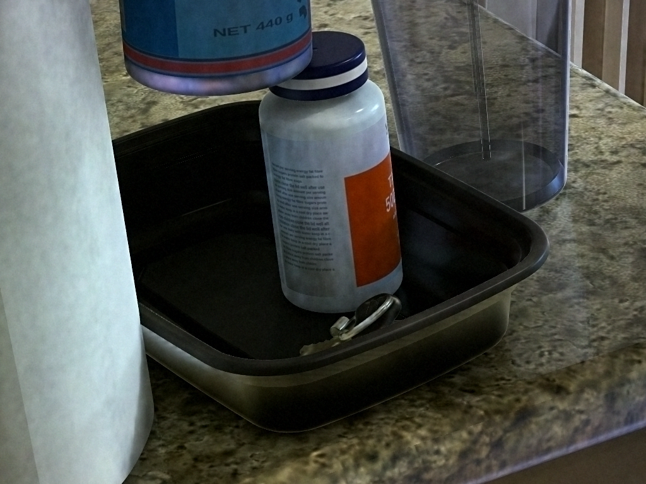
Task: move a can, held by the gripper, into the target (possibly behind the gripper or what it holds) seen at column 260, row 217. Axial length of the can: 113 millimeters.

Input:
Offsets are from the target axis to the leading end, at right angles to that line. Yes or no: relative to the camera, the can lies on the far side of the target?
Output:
No
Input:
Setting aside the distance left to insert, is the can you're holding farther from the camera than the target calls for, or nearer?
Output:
Nearer
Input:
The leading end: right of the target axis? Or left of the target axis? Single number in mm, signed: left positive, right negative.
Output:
7.8
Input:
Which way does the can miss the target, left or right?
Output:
left
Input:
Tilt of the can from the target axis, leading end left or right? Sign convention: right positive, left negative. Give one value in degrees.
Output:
-4
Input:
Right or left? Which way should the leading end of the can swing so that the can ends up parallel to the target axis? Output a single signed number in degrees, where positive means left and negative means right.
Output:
-4
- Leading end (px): (219, 62)
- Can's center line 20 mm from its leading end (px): (215, 13)
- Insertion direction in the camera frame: [0.11, 0.89, 0.45]
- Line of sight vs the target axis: 64°
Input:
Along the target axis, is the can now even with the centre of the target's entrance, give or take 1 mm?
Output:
No
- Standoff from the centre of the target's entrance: 70.4 mm
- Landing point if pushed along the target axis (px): (241, 224)
